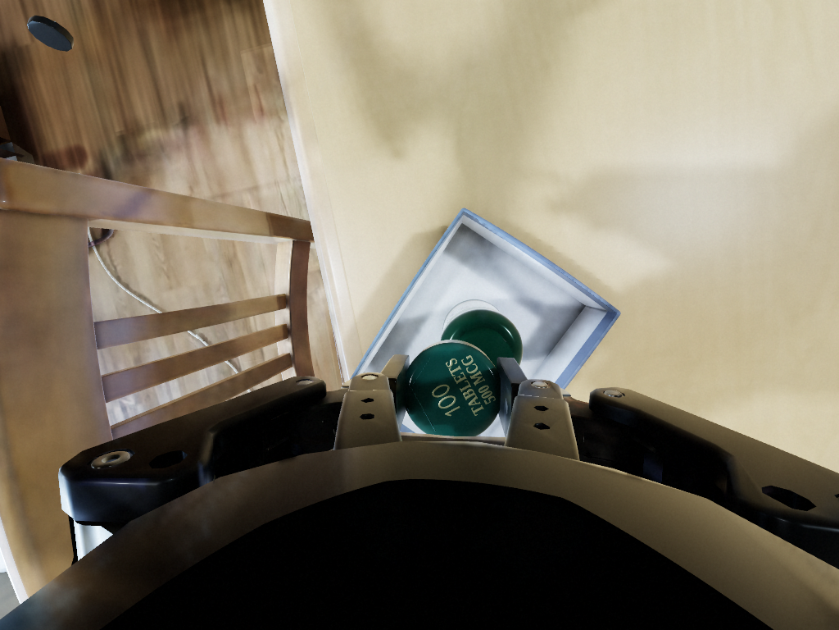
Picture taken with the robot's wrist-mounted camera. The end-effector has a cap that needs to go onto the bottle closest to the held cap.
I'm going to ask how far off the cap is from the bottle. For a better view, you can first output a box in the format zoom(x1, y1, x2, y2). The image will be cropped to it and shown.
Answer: zoom(340, 250, 550, 460)
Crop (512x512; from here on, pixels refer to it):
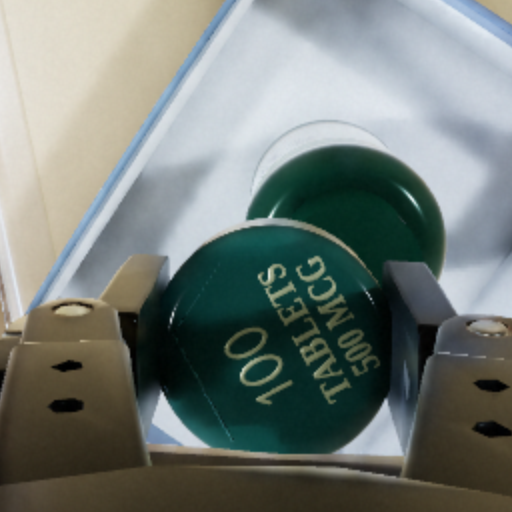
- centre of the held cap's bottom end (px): [273, 325]
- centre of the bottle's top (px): [352, 271]
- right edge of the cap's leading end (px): [384, 329]
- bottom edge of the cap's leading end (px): [272, 433]
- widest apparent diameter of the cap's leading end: 219 px
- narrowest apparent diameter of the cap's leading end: 213 px
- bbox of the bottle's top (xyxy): [281, 202, 424, 339]
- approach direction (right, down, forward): [0.10, -0.12, 0.99]
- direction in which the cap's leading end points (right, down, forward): [0.10, -0.02, 0.99]
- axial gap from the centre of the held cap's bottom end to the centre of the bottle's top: 34.7 mm
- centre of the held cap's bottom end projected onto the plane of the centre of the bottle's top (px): [274, 275]
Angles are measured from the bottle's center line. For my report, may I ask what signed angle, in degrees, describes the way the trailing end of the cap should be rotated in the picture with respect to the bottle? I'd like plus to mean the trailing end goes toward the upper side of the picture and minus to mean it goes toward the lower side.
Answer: -6°
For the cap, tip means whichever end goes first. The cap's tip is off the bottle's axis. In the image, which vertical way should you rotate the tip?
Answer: Up
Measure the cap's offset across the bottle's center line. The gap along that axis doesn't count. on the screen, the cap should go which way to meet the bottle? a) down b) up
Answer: b
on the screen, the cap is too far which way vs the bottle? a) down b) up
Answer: a
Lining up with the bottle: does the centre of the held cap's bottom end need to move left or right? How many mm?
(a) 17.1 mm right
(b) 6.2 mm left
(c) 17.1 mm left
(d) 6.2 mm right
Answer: a
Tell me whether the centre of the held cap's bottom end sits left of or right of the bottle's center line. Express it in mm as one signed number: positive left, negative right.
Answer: 17.1
